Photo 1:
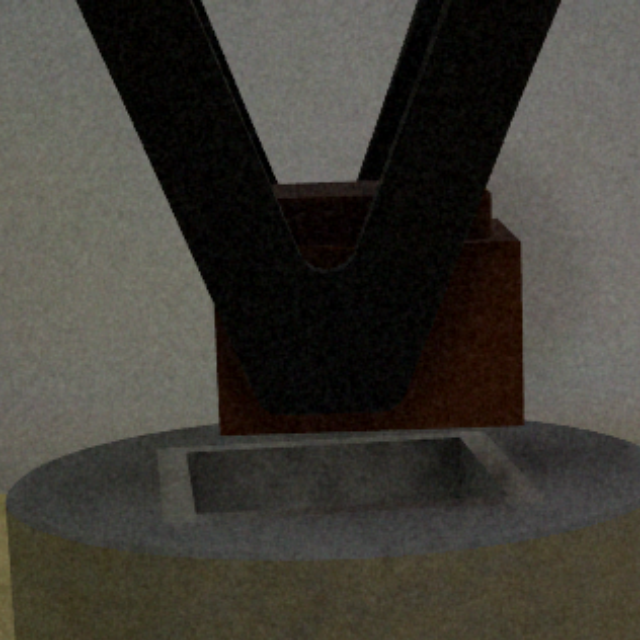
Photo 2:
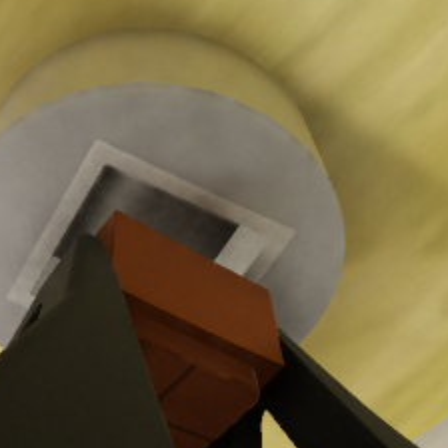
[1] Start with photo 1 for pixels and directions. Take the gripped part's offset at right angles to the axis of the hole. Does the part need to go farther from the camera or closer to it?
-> Closer to the camera, by 2 mm.

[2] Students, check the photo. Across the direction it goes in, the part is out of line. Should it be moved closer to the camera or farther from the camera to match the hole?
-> Closer

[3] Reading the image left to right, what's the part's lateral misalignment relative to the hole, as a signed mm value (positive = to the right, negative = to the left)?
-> +4 mm
